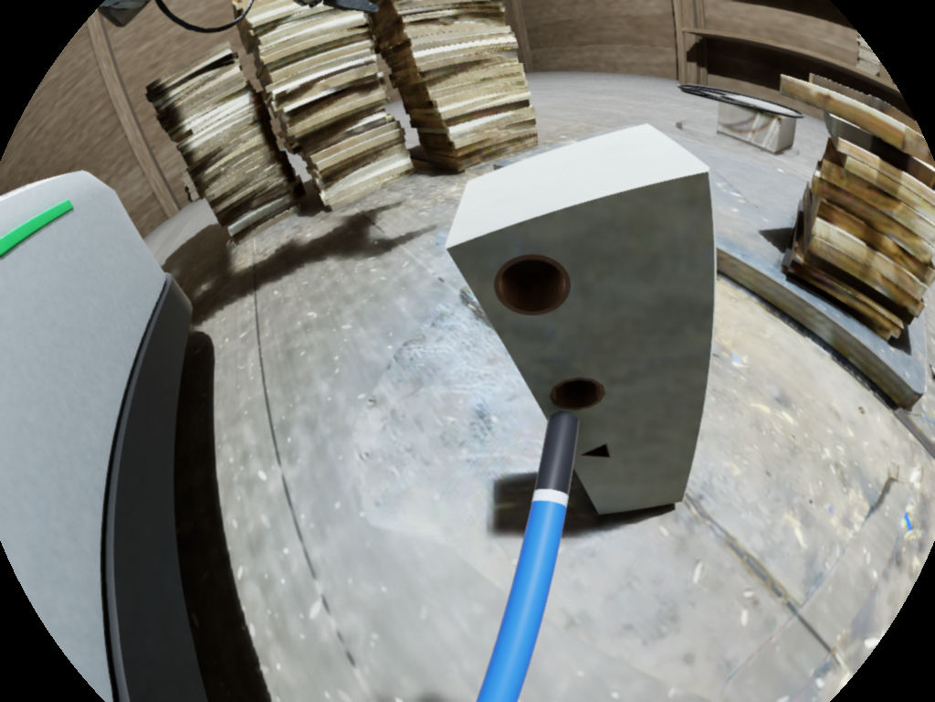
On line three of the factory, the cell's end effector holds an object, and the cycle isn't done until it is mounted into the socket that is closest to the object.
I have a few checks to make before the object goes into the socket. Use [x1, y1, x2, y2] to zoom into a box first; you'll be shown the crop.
[490, 350, 670, 530]
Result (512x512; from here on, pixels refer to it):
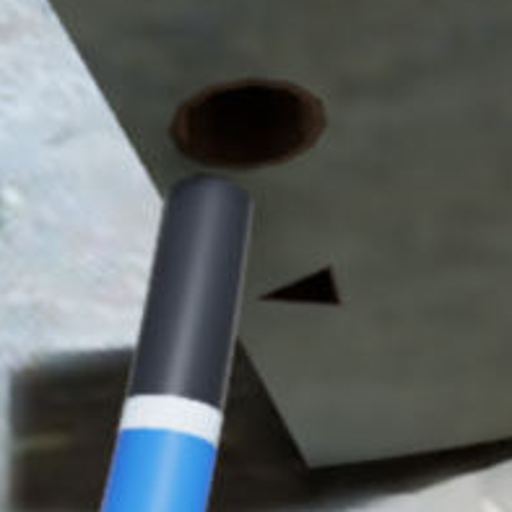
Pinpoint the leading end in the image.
(210, 184)
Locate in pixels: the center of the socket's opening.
(248, 127)
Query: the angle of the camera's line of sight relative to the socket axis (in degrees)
56 deg
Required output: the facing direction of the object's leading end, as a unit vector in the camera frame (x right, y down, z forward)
[0.27, -0.76, 0.59]
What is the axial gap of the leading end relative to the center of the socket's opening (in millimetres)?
2.0 mm
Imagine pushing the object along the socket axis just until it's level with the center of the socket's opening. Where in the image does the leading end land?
(209, 164)
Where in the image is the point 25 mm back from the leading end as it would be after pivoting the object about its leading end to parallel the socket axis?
(214, 474)
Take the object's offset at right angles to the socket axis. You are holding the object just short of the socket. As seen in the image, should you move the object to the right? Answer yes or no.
Yes
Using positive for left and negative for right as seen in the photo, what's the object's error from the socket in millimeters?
+3.4 mm
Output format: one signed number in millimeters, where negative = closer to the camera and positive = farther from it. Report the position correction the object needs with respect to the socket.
-5.2
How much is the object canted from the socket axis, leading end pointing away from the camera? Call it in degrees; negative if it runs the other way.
-1
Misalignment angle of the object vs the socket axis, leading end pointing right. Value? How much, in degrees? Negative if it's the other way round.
9
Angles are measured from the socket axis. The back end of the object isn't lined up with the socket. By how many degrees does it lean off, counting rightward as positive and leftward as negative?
-9°
